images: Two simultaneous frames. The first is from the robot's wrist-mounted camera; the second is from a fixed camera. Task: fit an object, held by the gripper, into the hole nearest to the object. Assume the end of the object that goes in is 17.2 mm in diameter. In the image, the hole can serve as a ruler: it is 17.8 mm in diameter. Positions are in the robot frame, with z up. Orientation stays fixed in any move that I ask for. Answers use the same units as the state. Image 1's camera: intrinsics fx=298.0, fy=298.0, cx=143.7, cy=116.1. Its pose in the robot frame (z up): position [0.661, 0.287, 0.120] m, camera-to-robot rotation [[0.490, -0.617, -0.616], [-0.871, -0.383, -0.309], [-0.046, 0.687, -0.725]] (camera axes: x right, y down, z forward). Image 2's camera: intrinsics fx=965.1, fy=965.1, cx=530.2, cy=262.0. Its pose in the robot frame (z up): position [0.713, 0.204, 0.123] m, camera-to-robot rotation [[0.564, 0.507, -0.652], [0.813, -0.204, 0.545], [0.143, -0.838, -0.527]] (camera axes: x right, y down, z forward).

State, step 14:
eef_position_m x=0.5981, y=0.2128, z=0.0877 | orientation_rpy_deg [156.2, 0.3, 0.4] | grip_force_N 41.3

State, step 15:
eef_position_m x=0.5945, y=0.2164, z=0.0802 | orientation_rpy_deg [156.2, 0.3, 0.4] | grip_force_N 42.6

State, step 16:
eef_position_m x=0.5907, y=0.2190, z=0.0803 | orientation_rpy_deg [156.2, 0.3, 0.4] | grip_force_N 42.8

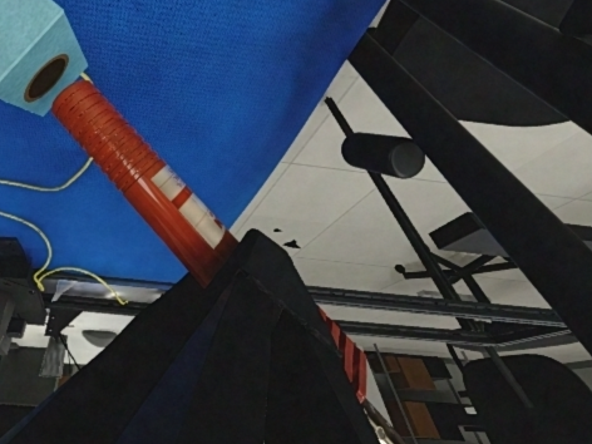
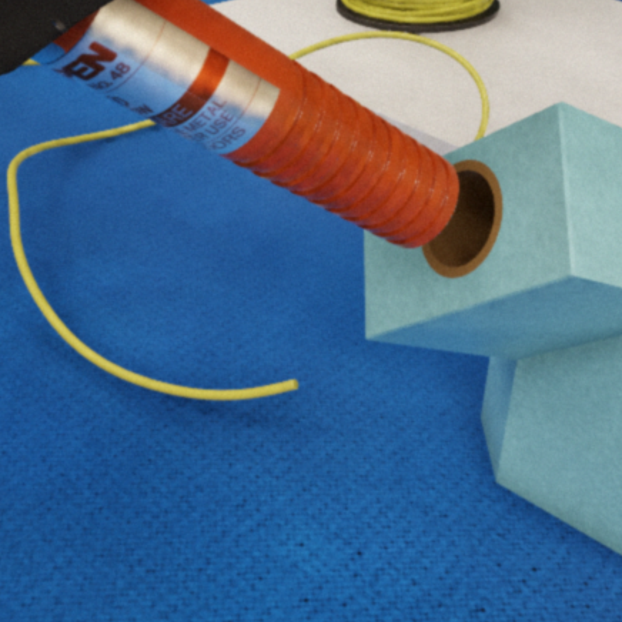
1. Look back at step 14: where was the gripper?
x=0.5981, y=0.2128, z=0.0877

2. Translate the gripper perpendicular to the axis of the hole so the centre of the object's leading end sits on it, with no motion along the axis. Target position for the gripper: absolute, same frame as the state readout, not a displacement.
x=0.5887, y=0.2184, z=0.0789

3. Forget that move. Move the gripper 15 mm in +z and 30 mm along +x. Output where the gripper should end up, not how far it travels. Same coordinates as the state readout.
x=0.6207, y=0.2190, z=0.0953
